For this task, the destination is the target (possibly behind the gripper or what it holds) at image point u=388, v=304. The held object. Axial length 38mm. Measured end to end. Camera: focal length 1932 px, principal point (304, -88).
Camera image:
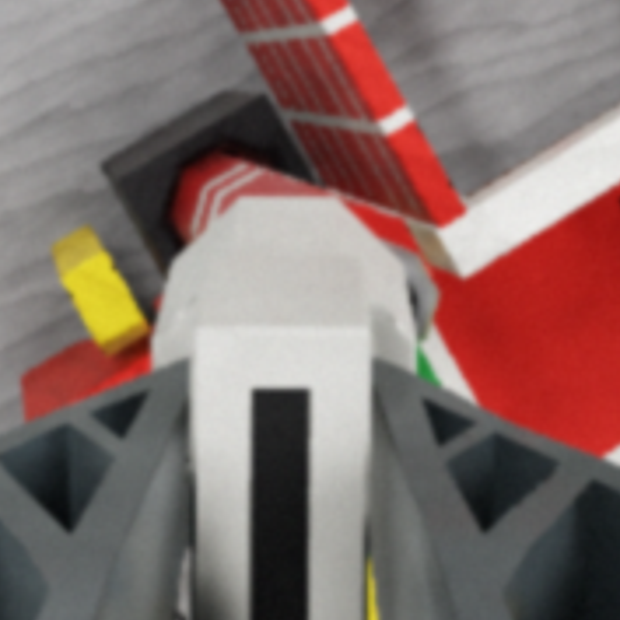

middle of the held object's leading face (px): (287, 308)
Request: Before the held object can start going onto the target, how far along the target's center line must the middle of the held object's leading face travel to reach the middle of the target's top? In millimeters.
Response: Can't tell exactly from nearly end-on: probably 0 to 7 mm. A side view would help.
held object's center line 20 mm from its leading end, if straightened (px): (337, 349)
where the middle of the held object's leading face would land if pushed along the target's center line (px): (283, 305)
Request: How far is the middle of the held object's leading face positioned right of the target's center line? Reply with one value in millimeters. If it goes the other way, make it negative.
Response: -8
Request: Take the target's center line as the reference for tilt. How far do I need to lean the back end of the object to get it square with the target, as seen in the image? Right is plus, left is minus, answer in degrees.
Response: 9°
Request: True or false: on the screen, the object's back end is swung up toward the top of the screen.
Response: False
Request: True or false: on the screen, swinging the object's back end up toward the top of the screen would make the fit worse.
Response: False
